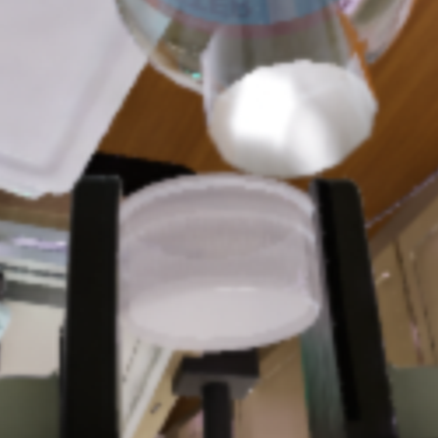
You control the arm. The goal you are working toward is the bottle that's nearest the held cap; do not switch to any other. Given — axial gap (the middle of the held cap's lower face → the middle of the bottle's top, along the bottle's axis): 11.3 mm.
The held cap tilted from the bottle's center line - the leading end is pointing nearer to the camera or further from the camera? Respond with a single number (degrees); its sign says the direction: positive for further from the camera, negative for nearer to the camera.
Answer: -9.4
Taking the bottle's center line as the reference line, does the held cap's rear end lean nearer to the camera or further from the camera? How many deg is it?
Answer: Further, 9.4°
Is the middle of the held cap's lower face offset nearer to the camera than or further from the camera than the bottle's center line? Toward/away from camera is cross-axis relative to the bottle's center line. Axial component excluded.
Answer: Further
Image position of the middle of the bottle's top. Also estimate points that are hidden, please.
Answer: (293, 125)
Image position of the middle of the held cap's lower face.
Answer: (214, 224)
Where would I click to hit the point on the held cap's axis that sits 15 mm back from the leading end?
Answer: (220, 324)
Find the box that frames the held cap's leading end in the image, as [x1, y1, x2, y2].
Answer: [111, 172, 316, 264]
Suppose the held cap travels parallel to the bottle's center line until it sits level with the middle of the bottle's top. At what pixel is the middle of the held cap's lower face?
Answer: (211, 163)
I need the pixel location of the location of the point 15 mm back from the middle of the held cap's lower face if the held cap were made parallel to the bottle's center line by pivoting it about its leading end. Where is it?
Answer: (219, 316)
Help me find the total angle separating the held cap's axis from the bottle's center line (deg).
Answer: 9.4°
